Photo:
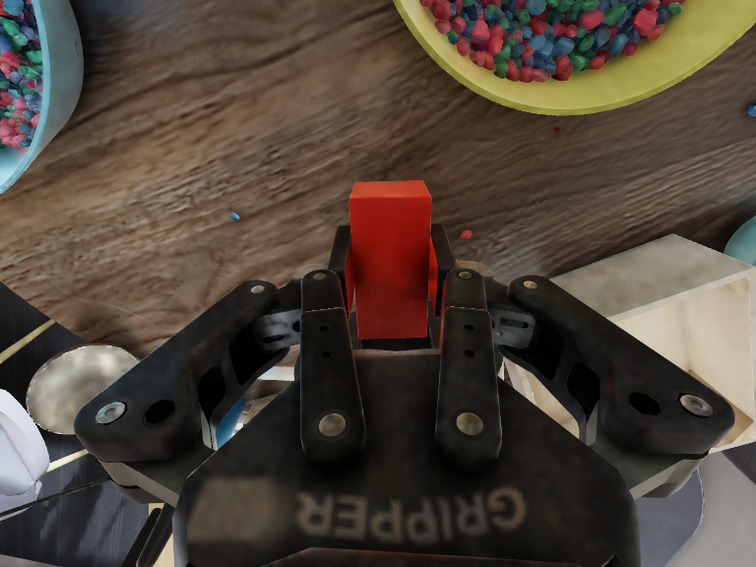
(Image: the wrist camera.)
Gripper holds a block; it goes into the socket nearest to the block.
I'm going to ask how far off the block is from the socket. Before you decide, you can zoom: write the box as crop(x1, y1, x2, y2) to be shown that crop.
crop(260, 120, 560, 420)
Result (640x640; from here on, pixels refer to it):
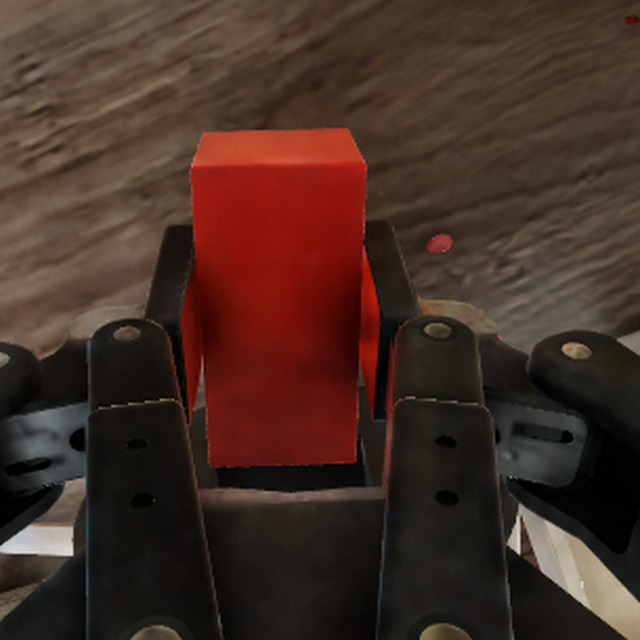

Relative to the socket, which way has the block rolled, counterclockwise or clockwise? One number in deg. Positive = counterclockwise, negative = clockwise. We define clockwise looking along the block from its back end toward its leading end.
-1

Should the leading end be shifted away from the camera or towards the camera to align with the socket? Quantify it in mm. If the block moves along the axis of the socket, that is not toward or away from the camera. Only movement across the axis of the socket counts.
towards, 4 mm

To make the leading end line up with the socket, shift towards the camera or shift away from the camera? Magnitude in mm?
towards, 4 mm

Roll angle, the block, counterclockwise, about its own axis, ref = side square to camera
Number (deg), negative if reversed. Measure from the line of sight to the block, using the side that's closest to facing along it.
1

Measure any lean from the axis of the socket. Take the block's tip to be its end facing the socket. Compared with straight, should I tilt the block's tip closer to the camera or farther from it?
Closer to the camera.

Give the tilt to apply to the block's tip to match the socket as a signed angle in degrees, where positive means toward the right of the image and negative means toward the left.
+7°

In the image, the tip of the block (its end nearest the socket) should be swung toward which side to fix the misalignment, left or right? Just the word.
right
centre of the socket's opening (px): (289, 485)
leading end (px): (281, 427)
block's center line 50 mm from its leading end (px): (277, 198)
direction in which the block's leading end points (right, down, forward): [0.03, 0.90, 0.44]
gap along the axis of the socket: 12 mm
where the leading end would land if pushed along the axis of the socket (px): (288, 474)
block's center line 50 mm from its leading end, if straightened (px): (245, 198)
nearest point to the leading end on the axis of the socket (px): (281, 437)
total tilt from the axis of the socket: 7°
